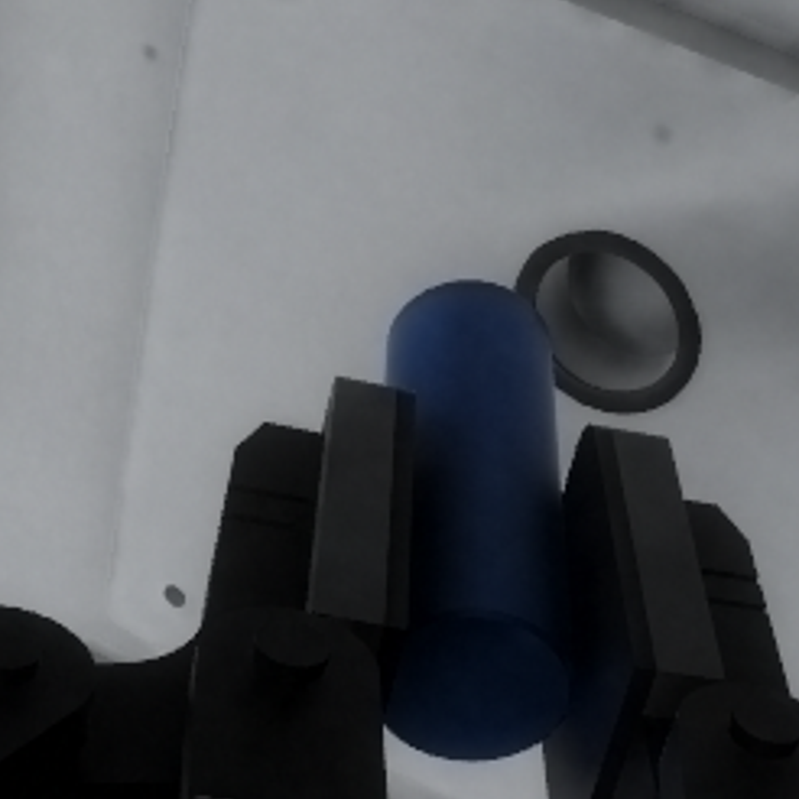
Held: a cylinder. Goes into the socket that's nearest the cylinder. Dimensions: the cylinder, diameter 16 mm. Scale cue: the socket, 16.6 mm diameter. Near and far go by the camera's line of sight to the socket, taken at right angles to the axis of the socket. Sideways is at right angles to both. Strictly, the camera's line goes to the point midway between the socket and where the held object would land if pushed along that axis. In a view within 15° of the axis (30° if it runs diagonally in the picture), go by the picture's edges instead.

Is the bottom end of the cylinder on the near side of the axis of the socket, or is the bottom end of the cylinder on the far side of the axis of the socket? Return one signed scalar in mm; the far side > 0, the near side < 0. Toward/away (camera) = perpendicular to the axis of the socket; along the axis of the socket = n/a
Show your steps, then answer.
Leading end at x=468, y=347, socket at x=605, y=323
Gap along the axis ≈ 23.3 mm
Pushed straight in, it lands at x=565, y=251
Its miss has a component of 24.6 px to the near side
Scale that way ≈ 7.71 px/mm
Offset = 24.6 / 7.71 = 3.2 mm
Final answer: -3.2

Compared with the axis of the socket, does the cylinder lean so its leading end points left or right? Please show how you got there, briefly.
Leading end at x=468, y=347
50 mm back along its center line: x=471, y=690
If it were straight, that would be at x=191, y=622
The difference has a component of 247.2 px right
At about 12.8 px/mm, that's 247.2 / 12.8 = 19.3 mm
Its rear end leans asin(19.3 / 50) = 23° that way, so its leading end points left
Final answer: Left
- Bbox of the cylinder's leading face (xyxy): [386, 277, 550, 415]
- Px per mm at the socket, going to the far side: 7.7
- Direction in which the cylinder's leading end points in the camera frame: [-0.03, -0.45, 0.89]
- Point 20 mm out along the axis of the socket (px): x=527, y=410
